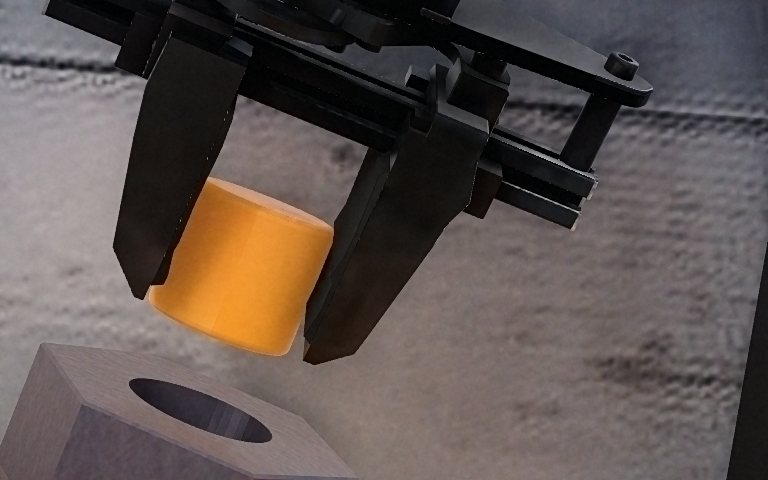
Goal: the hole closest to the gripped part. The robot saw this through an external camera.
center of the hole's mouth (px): [200, 409]
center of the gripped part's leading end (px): [216, 328]
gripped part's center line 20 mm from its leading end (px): [257, 227]
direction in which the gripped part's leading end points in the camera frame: [-0.37, 0.92, 0.08]
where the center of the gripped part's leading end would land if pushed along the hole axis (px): [186, 404]
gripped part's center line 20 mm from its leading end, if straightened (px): [257, 228]
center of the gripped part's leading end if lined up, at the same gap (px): [231, 334]

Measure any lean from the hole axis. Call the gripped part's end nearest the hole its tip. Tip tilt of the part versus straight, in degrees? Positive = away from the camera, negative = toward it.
-3°

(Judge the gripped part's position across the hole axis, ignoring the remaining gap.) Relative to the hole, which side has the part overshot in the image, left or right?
Left

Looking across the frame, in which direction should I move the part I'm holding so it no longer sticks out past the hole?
To the right.
